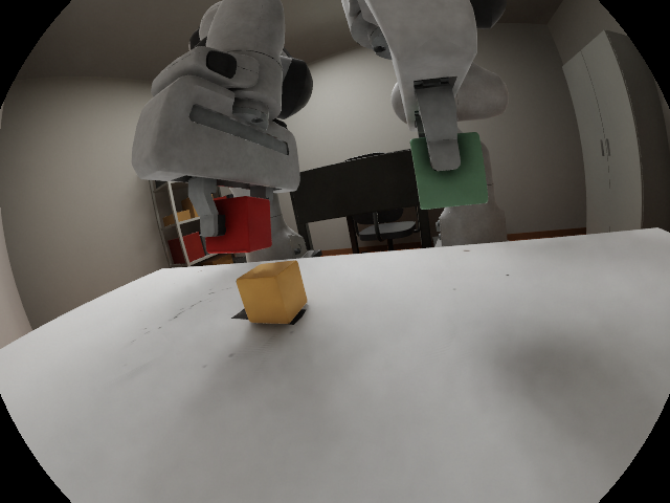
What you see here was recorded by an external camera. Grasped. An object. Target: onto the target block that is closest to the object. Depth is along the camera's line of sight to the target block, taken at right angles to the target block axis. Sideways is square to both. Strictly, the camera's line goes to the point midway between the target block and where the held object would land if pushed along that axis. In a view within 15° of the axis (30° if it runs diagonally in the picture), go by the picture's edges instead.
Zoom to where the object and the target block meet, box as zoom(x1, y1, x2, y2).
zoom(160, 170, 330, 340)
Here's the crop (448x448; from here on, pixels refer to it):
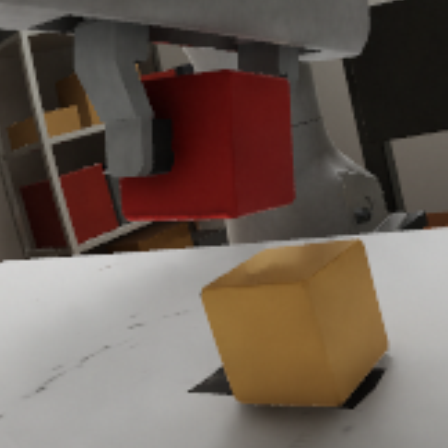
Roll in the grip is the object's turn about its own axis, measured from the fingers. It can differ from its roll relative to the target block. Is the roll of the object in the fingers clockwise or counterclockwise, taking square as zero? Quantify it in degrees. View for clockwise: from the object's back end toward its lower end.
counterclockwise, 10°
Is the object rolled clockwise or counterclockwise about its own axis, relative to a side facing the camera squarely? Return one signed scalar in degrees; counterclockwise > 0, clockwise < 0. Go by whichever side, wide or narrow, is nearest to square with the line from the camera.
-32
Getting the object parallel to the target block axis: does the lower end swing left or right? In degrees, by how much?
right, 11°
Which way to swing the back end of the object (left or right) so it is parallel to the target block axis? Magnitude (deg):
left, 11°
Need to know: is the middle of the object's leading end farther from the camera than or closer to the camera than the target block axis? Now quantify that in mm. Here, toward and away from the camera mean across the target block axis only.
Can't tell exactly from this view: probably between 15.0 mm closer and 3.0 mm farther. I'd look again from closer, or from another side.
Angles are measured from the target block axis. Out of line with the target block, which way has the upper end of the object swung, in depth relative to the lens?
Away from the lens
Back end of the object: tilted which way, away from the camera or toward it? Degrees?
Away from the camera, 3°
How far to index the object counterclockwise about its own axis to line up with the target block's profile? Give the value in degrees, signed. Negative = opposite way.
-7
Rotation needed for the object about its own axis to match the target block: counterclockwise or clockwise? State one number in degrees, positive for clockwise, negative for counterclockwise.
7
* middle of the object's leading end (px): [211, 212]
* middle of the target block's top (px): [282, 262]
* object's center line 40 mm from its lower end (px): [204, 99]
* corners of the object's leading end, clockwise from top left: [120, 221], [193, 206], [297, 203], [235, 219]
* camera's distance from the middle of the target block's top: 24.5 cm
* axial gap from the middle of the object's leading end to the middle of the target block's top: 24.8 mm
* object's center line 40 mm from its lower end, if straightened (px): [184, 102]
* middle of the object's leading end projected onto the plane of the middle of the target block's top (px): [229, 277]
